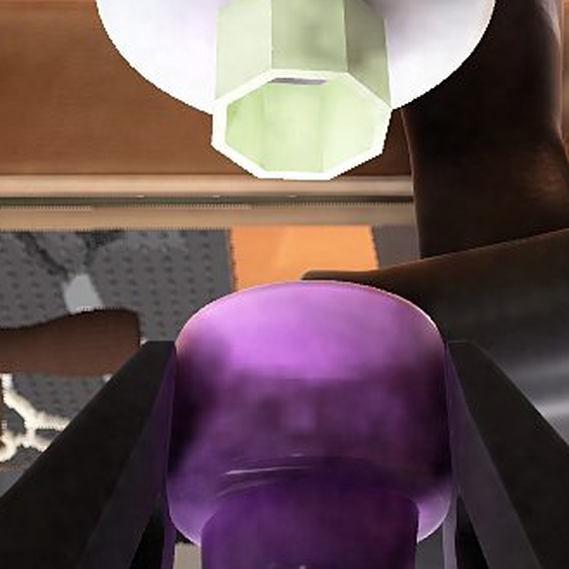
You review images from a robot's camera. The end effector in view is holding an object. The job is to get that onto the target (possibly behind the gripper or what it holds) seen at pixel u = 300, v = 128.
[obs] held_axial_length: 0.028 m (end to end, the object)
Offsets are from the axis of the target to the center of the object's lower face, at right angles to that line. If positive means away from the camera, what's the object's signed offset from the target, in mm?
-2.8 mm
